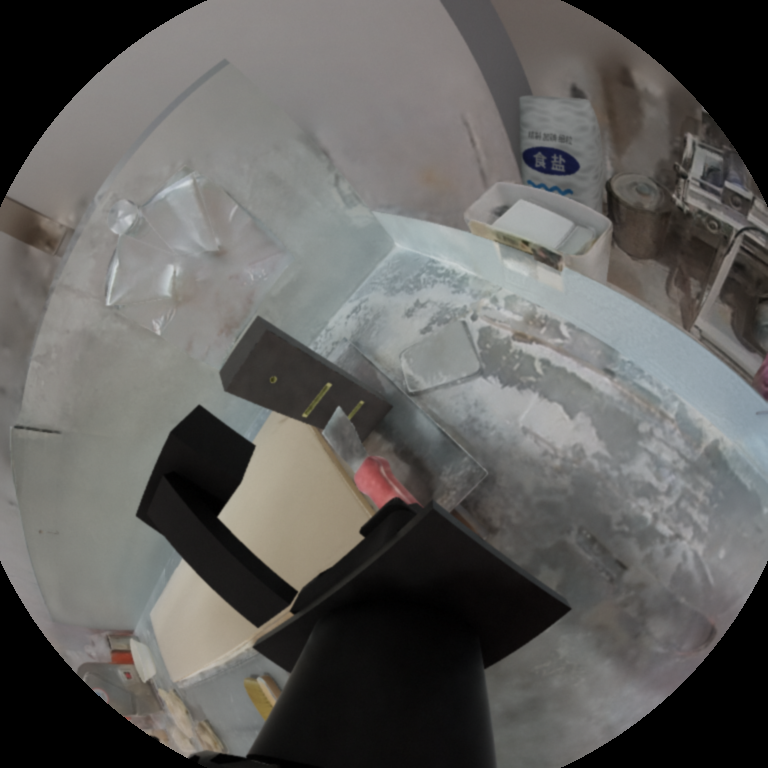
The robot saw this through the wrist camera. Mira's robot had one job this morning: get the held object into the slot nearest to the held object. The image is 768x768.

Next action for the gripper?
Swing the held object's tail end 2 degrees further from the camera, pivoting on its leading end. Roll it 11 degrees clockwise, as seen from its tail end. Move the held object 3.0 mm nearer to the camera. Then push it straight in.

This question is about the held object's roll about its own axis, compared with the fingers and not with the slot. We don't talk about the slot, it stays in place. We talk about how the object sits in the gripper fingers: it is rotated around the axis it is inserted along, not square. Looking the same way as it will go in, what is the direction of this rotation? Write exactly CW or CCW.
CCW

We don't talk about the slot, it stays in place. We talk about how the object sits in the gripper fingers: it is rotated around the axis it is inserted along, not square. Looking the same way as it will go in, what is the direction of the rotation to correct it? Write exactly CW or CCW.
CW

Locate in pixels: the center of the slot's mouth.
[316, 400]

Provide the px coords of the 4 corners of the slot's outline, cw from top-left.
[326, 384], [329, 386], [307, 415], [303, 413]

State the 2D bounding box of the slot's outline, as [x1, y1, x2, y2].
[303, 384, 329, 415]

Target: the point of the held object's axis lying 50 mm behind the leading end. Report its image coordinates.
[360, 460]

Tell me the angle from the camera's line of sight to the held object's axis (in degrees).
48 degrees

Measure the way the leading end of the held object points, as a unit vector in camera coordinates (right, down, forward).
[-0.56, -0.52, 0.65]

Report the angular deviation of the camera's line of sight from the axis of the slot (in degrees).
45 degrees

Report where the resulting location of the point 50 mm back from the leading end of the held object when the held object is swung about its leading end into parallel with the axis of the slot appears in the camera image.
[362, 461]

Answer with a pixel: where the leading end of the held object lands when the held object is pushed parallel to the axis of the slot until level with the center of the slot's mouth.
[317, 402]
